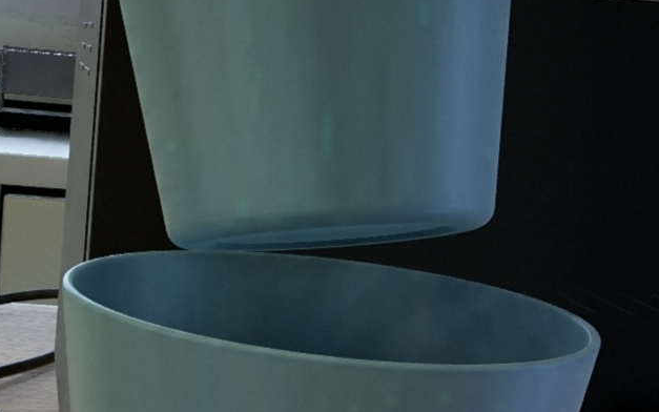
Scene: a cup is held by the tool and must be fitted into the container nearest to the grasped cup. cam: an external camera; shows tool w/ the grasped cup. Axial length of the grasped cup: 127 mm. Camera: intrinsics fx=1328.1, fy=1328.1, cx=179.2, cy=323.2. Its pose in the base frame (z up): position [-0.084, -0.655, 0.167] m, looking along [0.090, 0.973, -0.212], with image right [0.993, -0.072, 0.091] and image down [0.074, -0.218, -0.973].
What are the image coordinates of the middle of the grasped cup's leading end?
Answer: [329, 238]
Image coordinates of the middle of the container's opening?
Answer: [327, 298]
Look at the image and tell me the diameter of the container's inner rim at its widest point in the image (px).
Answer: 517 px
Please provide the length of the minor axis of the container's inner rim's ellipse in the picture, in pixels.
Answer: 96 px
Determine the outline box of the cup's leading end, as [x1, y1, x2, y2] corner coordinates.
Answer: [171, 221, 491, 252]
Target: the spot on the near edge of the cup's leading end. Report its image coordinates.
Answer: [323, 226]
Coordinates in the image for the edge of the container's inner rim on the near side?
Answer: [321, 355]
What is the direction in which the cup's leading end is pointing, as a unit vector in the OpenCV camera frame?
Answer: [0.06, 1.00, -0.01]
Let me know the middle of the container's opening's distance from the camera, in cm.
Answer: 22.2 cm
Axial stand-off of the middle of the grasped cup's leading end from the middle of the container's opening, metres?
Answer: 0.010 m
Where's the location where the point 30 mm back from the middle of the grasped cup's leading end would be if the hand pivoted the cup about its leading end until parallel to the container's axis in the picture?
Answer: [351, 52]
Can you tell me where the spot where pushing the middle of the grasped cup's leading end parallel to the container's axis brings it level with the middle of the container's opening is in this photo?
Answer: [322, 298]
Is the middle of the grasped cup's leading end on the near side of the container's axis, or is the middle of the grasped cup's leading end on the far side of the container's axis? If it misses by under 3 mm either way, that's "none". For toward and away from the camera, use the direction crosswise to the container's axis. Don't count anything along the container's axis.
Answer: none
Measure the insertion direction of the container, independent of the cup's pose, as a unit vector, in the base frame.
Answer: [0.00, 0.00, -1.00]
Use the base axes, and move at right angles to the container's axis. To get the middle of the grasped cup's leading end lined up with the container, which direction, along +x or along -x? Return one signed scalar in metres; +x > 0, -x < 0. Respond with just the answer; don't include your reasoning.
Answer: 0.001
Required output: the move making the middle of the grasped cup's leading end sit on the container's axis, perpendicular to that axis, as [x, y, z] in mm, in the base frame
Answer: [0.8, 0.1, 0.0]
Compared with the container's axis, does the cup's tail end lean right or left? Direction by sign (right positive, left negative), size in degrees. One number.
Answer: -10.3
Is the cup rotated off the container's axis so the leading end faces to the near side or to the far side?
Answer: near side
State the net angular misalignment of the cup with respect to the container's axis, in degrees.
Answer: 15.7 degrees
